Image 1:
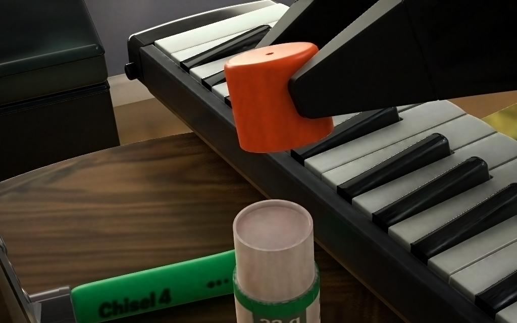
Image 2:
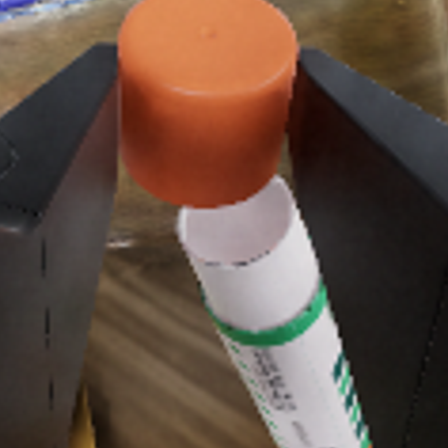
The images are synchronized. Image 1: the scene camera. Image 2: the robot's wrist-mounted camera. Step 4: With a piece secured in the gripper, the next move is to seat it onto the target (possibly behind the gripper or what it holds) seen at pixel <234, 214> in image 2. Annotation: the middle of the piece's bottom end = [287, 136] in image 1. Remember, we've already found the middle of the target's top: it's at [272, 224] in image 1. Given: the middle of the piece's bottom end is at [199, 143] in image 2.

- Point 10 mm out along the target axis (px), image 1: [271, 196]
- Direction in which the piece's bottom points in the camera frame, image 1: [0.20, 0.94, 0.29]
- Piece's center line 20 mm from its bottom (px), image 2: [206, 49]
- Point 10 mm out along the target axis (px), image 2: [219, 180]
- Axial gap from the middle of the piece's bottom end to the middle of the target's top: 27 mm
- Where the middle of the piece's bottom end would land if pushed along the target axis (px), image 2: [242, 243]
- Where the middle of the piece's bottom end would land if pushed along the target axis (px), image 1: [290, 213]
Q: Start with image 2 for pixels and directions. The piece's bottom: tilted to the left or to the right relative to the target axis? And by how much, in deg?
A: Left, 19°
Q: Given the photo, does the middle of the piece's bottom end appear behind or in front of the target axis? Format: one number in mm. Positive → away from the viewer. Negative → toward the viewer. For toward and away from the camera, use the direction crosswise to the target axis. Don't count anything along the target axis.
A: -7
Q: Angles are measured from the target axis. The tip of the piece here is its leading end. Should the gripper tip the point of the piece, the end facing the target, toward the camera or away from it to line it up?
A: Toward the camera
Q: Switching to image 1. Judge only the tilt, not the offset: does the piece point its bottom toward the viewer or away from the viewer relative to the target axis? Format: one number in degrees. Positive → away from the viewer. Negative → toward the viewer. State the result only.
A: -18
